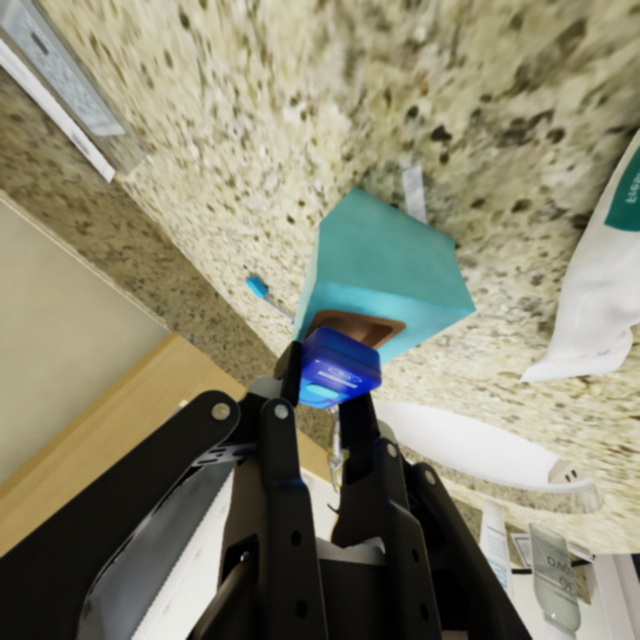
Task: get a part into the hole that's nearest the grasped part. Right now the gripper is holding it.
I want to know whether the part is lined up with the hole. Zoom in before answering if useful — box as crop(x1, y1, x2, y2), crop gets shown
crop(190, 200, 420, 430)
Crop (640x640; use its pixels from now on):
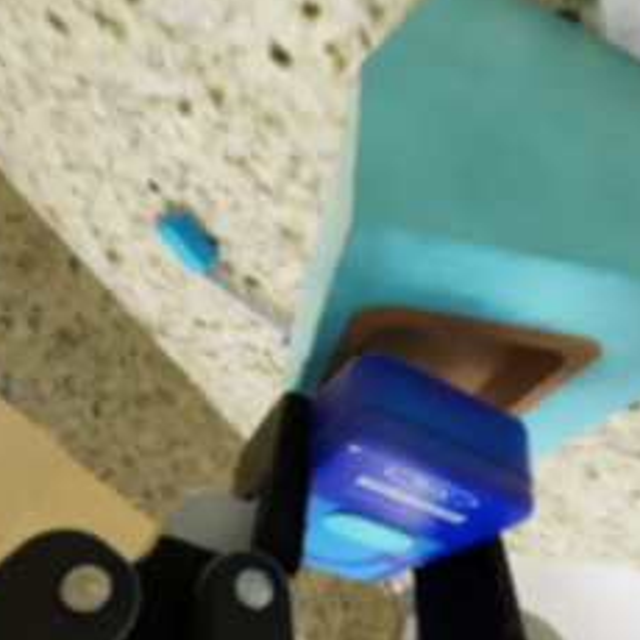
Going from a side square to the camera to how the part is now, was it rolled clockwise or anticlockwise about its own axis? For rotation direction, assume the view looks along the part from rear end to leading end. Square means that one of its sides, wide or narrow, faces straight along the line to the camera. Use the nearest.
Clockwise
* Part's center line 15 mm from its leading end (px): (368, 511)
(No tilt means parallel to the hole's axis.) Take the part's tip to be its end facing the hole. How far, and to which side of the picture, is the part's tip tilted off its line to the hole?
4° to the right
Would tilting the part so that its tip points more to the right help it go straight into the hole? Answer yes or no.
no
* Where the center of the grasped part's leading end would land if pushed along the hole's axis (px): (377, 396)
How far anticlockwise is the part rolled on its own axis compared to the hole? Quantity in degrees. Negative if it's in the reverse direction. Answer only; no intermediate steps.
-17
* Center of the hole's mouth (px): (426, 398)
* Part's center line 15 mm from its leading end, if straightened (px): (373, 517)
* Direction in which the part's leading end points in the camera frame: [0.12, -0.74, 0.66]
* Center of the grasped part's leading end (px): (375, 444)
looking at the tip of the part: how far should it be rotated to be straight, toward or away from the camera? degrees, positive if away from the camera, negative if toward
-12°
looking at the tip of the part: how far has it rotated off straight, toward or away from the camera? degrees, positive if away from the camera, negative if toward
+12°
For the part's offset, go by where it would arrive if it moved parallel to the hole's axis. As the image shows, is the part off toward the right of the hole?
No
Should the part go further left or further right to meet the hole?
right
